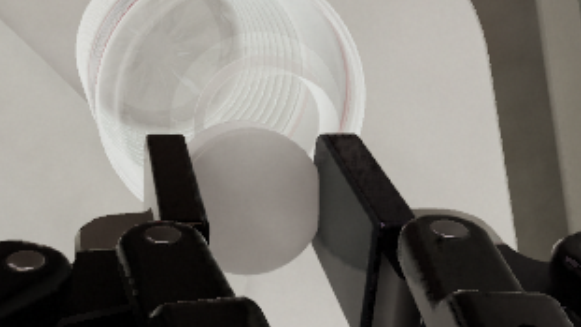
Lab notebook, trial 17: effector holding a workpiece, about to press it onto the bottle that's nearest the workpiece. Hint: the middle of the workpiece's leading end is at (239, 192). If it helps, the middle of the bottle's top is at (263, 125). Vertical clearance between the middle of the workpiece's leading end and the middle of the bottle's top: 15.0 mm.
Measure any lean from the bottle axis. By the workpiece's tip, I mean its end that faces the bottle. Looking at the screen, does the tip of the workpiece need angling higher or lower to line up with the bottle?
Higher
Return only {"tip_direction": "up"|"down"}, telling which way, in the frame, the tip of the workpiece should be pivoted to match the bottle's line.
{"tip_direction": "up"}
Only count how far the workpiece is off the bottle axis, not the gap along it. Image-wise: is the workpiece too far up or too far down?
Too far down
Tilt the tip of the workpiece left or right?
Left
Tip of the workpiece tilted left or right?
Right
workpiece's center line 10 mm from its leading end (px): (247, 200)
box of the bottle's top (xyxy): [193, 54, 332, 194]
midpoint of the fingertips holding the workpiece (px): (245, 181)
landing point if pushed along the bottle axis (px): (223, 174)
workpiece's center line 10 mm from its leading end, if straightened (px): (250, 205)
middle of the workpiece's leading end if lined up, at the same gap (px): (281, 139)
